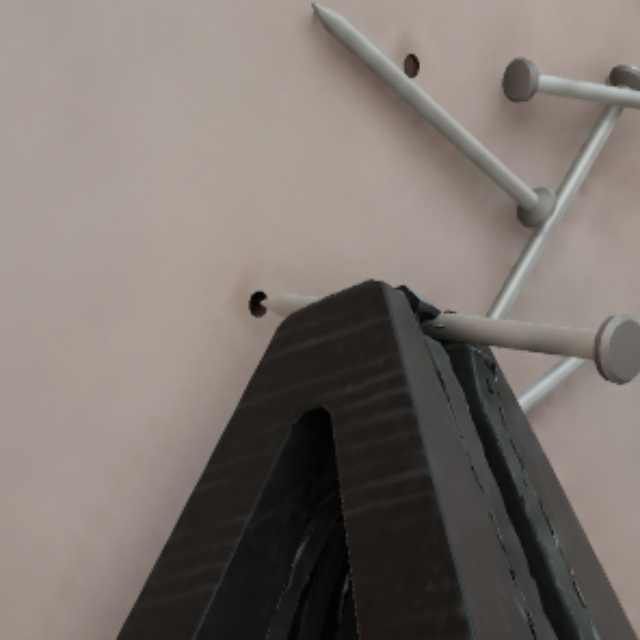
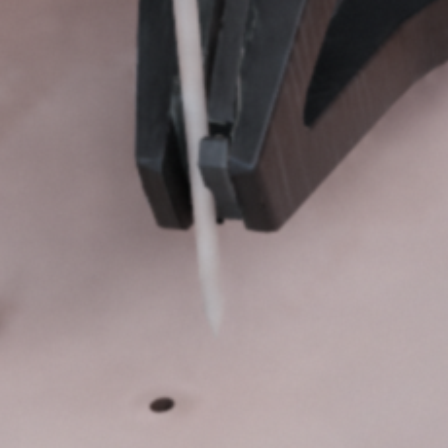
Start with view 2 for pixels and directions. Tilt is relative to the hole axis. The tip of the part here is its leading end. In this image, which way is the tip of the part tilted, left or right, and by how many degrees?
Left, 5 degrees
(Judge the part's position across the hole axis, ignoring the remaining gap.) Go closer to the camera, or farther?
Farther.
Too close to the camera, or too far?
Too close.
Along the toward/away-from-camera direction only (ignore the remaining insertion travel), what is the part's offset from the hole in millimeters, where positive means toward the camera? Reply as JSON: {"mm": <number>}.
{"mm": 1.0}
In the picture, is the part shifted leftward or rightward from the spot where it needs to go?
It's shifted rightward.
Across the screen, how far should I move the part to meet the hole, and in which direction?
6.3 mm to the left
